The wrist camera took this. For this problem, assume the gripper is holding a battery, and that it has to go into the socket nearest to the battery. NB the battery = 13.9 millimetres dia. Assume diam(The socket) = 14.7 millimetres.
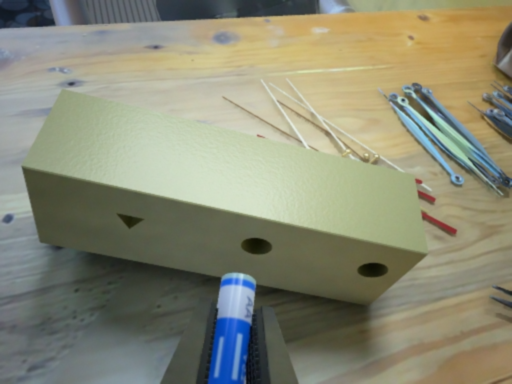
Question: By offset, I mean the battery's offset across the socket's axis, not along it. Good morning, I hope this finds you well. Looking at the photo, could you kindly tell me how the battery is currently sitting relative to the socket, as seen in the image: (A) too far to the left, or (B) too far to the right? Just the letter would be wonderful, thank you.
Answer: A
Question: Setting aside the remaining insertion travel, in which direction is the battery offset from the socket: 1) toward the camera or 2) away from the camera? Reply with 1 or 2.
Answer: 1
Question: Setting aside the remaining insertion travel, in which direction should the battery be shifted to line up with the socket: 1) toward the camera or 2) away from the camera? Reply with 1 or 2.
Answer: 2
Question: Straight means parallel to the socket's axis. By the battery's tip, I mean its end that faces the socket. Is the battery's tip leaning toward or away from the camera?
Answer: It's leaning toward the camera.
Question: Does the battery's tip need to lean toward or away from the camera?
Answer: It needs to lean away from the camera.
